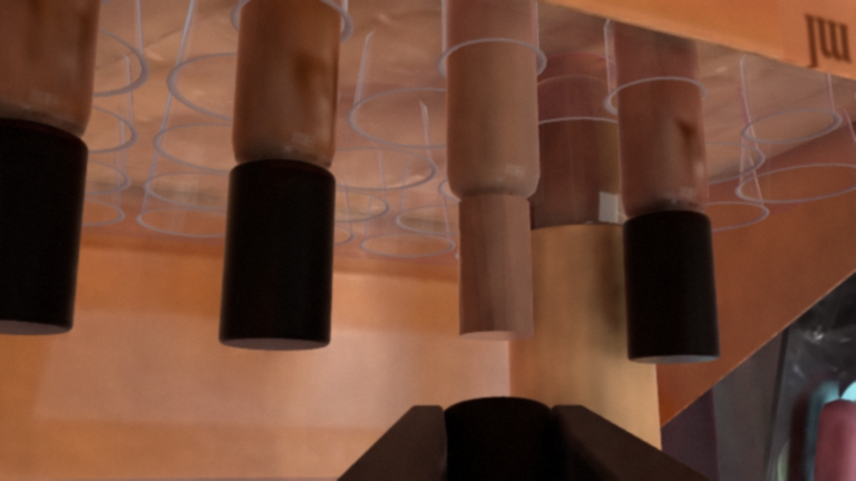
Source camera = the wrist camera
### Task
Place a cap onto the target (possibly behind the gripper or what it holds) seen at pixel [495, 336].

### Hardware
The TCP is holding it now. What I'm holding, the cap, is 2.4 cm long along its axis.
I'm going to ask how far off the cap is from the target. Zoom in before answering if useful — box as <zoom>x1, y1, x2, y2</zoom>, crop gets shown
<zoom>340, 201, 620, 481</zoom>
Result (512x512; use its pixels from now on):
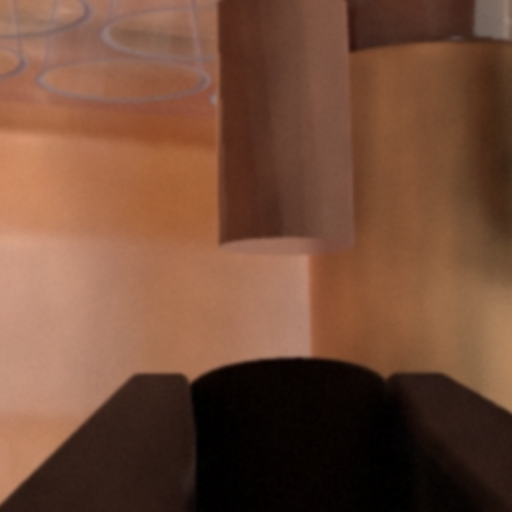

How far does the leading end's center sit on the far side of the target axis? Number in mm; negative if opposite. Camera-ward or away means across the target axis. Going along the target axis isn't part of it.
-9.5

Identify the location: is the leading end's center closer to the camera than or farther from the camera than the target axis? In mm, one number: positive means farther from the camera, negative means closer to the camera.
-9.5

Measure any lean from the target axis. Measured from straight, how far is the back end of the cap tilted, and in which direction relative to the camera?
14°, toward the camera

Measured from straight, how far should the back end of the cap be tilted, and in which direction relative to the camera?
14°, away from the camera
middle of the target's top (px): (285, 247)
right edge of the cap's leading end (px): (388, 381)
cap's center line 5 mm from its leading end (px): (290, 453)
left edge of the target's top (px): (216, 247)
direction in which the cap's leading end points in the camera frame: [-0.01, -0.88, 0.47]
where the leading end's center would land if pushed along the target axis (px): (283, 230)
